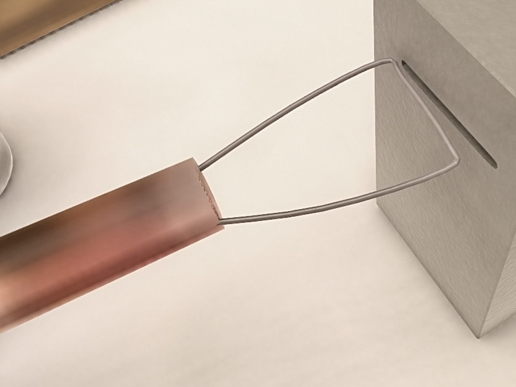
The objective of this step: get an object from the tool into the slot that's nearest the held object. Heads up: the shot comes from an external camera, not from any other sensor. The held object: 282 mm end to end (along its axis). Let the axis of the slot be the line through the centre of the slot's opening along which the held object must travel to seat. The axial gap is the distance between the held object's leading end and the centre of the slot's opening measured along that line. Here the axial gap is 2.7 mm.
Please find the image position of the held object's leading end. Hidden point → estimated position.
[427, 104]
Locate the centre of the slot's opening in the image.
[446, 112]
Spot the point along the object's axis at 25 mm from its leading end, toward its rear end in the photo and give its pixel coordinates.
[328, 148]
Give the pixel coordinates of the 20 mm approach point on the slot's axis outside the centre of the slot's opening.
[372, 149]
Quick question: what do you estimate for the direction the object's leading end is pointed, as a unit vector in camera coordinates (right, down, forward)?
[0.89, -0.41, 0.21]
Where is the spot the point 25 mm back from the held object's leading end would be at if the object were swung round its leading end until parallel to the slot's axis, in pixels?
[333, 151]
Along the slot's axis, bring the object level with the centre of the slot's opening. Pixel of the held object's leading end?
[437, 99]
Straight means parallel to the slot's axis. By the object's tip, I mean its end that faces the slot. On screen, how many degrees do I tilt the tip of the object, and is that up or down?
2°, up
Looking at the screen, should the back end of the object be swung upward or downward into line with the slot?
downward
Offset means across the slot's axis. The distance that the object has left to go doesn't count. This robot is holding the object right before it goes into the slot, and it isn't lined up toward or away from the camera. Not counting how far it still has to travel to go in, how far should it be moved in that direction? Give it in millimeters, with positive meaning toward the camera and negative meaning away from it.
+1.3 mm
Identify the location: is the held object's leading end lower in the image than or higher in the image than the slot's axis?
higher
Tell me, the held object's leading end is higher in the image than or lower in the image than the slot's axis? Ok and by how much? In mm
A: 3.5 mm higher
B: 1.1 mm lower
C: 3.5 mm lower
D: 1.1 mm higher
A
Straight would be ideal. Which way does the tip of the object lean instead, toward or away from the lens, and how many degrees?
Toward the lens, 8°
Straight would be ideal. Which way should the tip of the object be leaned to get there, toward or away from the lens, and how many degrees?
Away from the lens, 8°
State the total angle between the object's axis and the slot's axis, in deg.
8
